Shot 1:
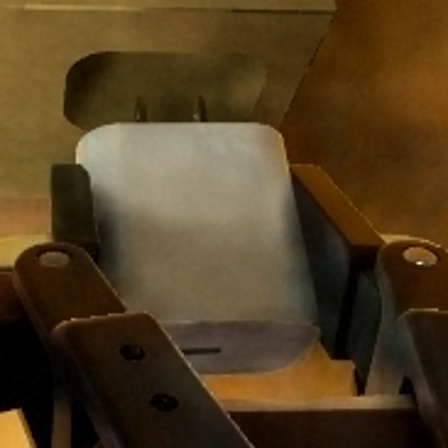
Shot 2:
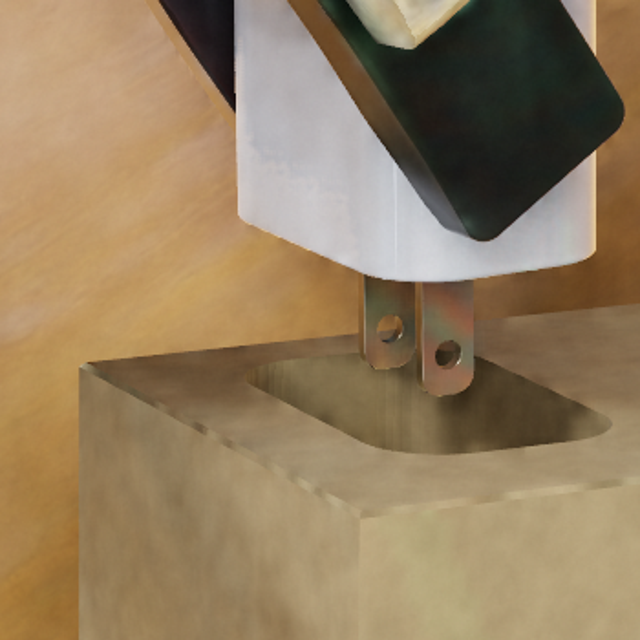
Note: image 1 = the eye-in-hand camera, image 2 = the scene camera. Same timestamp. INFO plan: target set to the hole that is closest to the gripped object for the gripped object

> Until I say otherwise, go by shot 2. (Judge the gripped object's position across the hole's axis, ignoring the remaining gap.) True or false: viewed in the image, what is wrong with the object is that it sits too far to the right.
False
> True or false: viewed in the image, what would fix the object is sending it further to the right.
True
